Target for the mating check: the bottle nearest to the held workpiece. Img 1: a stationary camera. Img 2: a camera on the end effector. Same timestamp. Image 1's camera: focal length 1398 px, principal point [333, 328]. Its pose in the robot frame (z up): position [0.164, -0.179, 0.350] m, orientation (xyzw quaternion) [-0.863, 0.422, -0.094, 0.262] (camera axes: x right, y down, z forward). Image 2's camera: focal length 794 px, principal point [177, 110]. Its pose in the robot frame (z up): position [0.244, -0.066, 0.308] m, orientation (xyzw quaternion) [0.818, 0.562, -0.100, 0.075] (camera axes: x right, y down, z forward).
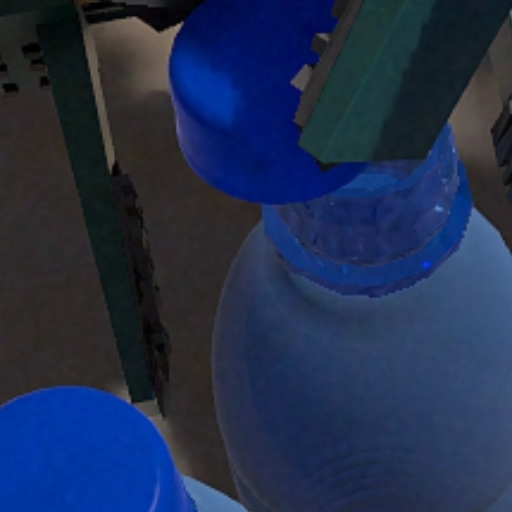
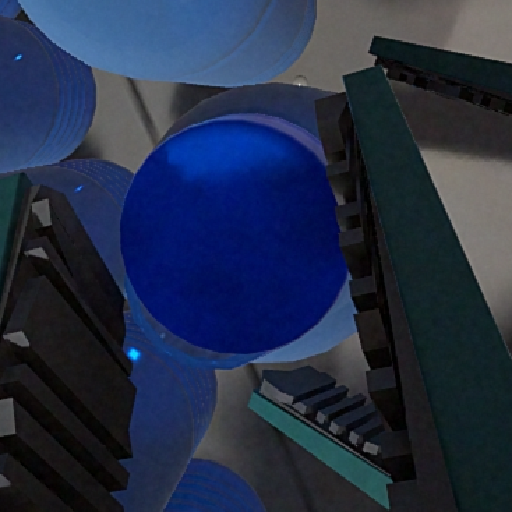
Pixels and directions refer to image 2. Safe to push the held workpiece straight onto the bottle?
No. Move the held workpiece 5.9 mm left and 8.9 mm down in the image. Then guide it straight on.
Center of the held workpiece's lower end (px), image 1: [282, 119]
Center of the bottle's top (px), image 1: [360, 129]
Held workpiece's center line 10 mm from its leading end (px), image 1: [276, 69]
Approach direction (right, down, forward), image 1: [0.06, 0.53, 0.85]
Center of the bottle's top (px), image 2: [207, 282]
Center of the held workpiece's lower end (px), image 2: [247, 222]
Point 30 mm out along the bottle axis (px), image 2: [145, 348]
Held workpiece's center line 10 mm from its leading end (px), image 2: [234, 234]
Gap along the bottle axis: 1.9 mm
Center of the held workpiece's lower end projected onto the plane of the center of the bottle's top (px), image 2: [250, 220]
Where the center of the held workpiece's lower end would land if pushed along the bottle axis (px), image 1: [283, 128]
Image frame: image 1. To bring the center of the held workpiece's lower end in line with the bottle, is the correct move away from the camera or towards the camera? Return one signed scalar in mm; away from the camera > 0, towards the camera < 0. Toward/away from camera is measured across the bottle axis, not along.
-1.5
